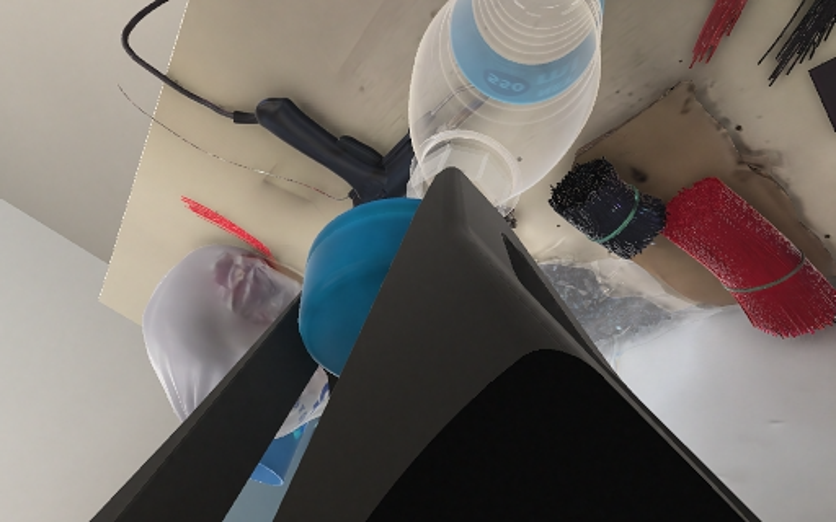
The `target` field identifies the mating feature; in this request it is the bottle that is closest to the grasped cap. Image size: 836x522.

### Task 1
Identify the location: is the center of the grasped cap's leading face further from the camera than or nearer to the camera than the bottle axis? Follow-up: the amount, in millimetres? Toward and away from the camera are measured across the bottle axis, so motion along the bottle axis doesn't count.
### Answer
nearer, 16.7 mm

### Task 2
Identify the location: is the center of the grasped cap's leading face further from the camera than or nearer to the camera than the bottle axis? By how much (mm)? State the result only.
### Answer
nearer, 16.7 mm

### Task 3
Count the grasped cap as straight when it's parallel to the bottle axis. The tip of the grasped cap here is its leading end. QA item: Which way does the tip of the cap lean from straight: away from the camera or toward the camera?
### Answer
The tip leans 10° away from the camera.
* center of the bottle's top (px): (453, 211)
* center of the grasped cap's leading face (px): (401, 272)
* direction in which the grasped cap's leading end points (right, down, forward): [-0.06, -0.68, 0.73]
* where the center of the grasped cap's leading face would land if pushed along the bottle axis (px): (453, 153)
